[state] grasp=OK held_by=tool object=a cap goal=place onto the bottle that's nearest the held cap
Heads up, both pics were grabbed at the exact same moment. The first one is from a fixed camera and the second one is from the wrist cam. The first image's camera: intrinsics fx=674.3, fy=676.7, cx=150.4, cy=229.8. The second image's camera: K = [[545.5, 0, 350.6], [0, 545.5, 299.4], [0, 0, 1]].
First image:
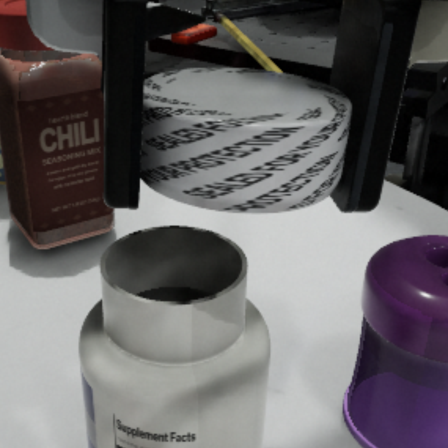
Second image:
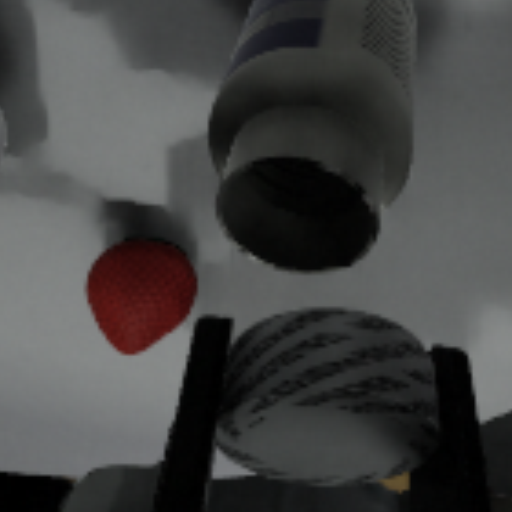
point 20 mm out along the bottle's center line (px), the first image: [172, 181]
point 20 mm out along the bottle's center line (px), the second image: [282, 301]

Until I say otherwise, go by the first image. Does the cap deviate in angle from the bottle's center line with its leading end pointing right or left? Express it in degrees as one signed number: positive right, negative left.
-3

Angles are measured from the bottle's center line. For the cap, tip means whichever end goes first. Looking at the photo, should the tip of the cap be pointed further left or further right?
It should be pointed further right.
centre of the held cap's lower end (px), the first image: [234, 173]
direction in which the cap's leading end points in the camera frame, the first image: [-0.04, 0.89, 0.44]

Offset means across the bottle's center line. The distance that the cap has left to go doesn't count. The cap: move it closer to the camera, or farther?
Farther

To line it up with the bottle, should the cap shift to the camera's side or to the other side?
the other side
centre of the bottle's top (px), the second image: [297, 222]
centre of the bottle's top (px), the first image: [173, 261]
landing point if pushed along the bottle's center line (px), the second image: [341, 264]
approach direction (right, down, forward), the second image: [0.08, -0.80, 0.59]
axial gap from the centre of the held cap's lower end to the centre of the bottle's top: 2.61 cm

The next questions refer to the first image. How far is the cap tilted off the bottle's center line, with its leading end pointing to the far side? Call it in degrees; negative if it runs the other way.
-3
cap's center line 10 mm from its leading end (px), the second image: [327, 414]
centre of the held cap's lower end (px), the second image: [329, 367]
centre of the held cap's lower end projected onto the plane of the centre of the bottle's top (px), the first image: [230, 284]
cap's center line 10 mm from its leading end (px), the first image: [239, 123]

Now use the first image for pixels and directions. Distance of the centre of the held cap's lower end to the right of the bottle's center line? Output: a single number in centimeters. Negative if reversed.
+1.26

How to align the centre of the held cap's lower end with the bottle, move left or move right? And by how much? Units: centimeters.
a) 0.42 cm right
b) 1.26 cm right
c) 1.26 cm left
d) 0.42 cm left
c

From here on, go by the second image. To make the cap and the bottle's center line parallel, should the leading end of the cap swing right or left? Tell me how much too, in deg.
4° right

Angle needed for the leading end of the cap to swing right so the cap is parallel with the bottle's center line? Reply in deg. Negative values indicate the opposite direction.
+4

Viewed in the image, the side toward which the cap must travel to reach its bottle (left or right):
Left

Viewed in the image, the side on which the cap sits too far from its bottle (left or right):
Right
